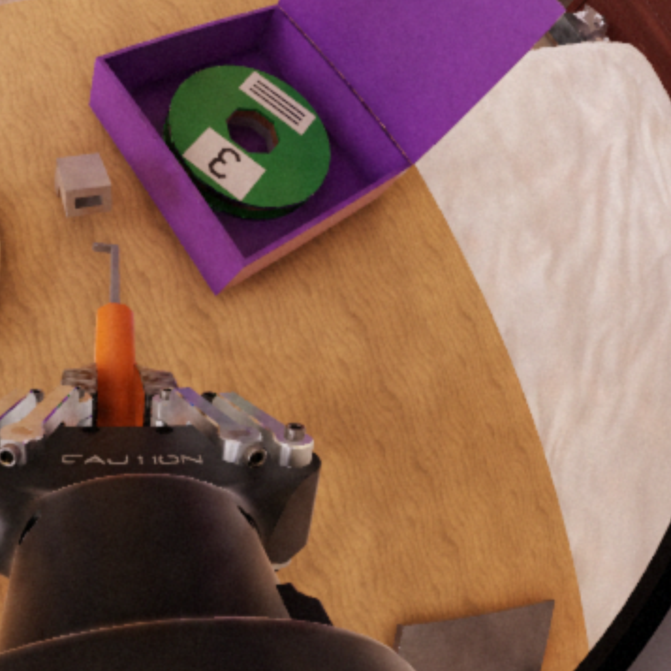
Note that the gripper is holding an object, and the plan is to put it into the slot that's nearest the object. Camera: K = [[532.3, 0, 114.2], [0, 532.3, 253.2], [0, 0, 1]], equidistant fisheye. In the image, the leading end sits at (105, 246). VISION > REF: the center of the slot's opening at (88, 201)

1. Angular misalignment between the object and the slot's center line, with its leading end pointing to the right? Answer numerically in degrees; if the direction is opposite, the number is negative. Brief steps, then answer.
Leading end at (105, 246)
50 mm back along its center line: (104, 314)
If it were straight, that would be at (127, 313)
The difference has a component of 22.5 px to the left
At about 2.12 px/mm, that's 22.5 / 2.12 = 10.6 mm
Its tail end leans asin(10.6 / 50) = 12° that way, so its leading end points to the right
Answer: 12

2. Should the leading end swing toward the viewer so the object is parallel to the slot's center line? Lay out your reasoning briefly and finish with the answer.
Leading end at (105, 246)
50 mm back along its center line: (104, 314)
If it were straight, that would be at (127, 313)
The difference has a component of 4.3 px toward the viewer
At about 1.4 px/mm, that's 4.3 / 1.4 = 3.1 mm
Its tail end leans asin(3.1 / 50) = 4° that way, so its leading end points away from the viewer
Answer: Yes

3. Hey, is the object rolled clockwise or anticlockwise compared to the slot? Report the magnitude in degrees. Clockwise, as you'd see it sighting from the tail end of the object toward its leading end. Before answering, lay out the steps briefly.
Across its leading end, its midline runs from (92, 245) to (118, 248)
Matched to the slot, that would run from (92, 246) to (118, 246)
So it's rolled about 9° clockwise
Answer: Clockwise, 9 deg

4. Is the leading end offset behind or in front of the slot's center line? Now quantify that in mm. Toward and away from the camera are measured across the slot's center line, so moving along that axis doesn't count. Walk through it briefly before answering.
Leading end at (105, 246), slot at (88, 201)
Gap along the axis ≈ 36.0 mm
Pushed straight in, it lands at (92, 208)
Its miss has a component of 7.4 px away from the viewer
Scale that way ≈ 1.36 px/mm
Offset = 7.4 / 1.36 = 5.4 mm
Answer: Behind, 5.4 mm
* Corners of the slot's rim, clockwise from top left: (74, 198), (102, 194), (102, 205), (75, 208)
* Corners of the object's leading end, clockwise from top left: (93, 241), (119, 244), (117, 251), (92, 248)
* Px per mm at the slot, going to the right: 1.7
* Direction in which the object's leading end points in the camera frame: [0.00, -0.65, 0.76]
